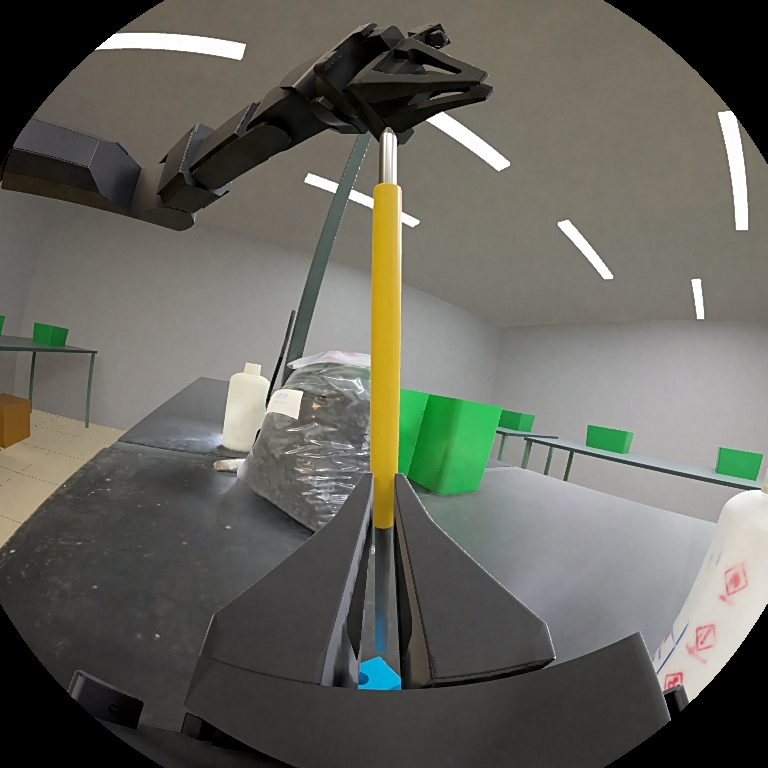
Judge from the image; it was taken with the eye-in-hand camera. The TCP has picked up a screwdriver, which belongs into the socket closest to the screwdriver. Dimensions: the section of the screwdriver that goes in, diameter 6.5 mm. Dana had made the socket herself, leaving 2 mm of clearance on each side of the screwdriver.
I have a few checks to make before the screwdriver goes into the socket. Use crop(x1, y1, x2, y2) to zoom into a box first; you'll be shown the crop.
crop(350, 610, 450, 710)
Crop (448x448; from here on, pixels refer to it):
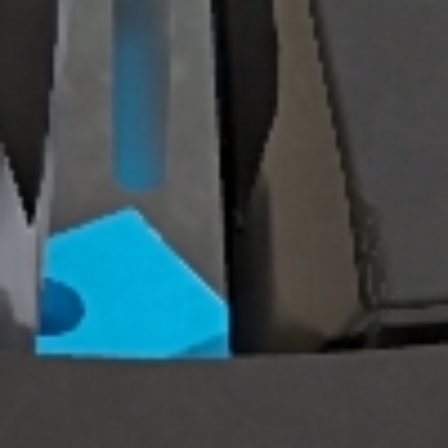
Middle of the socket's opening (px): (43, 306)
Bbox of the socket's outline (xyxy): [2, 277, 84, 335]
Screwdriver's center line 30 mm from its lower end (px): (142, 43)
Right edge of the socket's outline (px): (84, 316)
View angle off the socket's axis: 35.8°
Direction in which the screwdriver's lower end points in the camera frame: [-0.01, 0.99, 0.13]
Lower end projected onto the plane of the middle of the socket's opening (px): (109, 272)
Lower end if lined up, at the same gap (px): (71, 209)
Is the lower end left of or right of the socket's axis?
Right
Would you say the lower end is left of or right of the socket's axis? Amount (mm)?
Right, 7.0 mm
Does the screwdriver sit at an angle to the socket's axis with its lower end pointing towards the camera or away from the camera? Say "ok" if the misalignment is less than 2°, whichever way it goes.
Away
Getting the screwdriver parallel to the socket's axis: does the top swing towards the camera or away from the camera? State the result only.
Away
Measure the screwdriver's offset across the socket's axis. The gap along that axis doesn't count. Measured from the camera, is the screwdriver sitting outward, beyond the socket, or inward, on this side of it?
Outward
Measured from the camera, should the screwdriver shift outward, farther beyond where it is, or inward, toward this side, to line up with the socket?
Inward
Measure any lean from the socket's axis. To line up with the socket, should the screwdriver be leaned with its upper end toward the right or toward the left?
Its upper end should be leaned toward the right.
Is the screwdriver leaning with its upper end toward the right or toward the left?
Its upper end is leaning toward the left.
